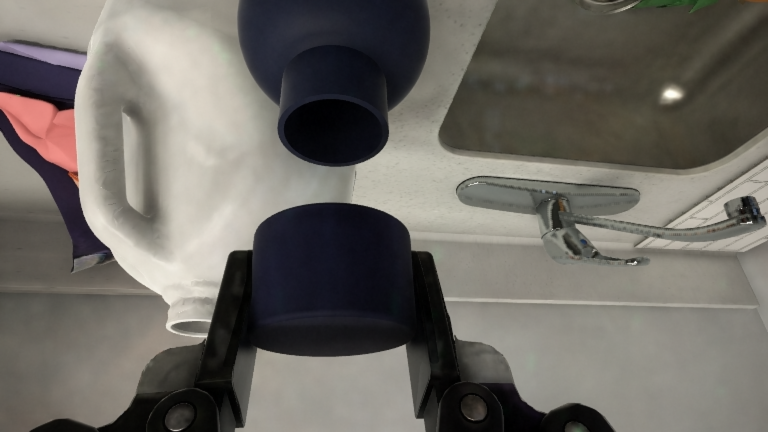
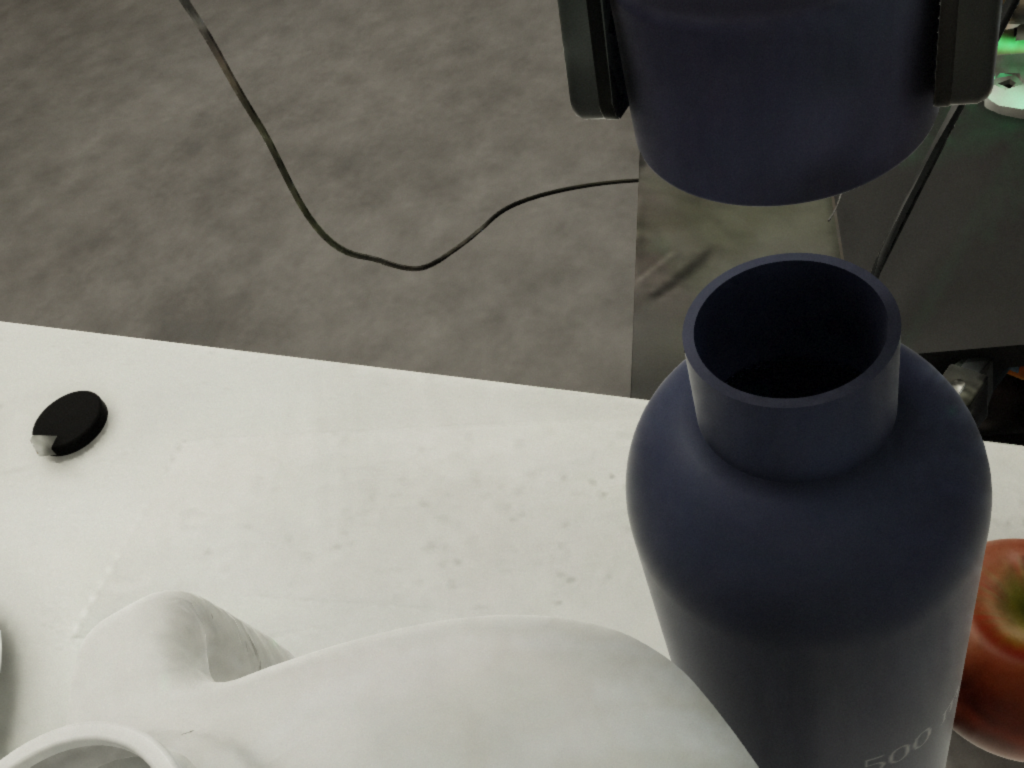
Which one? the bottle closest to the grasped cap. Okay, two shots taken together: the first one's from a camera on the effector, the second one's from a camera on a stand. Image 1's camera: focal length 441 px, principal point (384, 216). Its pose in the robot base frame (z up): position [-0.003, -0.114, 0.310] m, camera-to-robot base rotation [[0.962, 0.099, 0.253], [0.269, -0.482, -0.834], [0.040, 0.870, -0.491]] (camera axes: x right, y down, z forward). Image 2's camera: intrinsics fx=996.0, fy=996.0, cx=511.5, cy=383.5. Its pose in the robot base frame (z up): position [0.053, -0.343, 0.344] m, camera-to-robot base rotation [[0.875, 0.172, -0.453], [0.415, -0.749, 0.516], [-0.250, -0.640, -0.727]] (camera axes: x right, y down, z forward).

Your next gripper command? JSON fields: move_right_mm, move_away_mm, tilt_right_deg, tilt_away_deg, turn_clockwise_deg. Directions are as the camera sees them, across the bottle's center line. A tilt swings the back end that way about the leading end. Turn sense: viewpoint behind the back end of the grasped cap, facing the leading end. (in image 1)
{"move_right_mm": -0.5, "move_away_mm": 4.1, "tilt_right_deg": 0, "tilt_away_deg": 0, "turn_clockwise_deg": 0}
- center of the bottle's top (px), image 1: (333, 134)
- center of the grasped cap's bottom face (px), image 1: (333, 239)
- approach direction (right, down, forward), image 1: [-0.04, -0.87, 0.49]
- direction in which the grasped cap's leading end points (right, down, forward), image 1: [-0.05, -0.87, 0.48]
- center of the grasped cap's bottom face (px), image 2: (781, 112)
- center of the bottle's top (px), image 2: (788, 325)
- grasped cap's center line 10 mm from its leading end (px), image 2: (777, 52)
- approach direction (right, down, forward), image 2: [0.25, 0.64, 0.73]
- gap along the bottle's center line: 4.1 cm
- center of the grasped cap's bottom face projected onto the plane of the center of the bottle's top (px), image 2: (793, 308)
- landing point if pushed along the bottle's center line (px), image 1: (335, 126)

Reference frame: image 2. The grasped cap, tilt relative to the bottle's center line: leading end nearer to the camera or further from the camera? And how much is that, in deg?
0 degrees
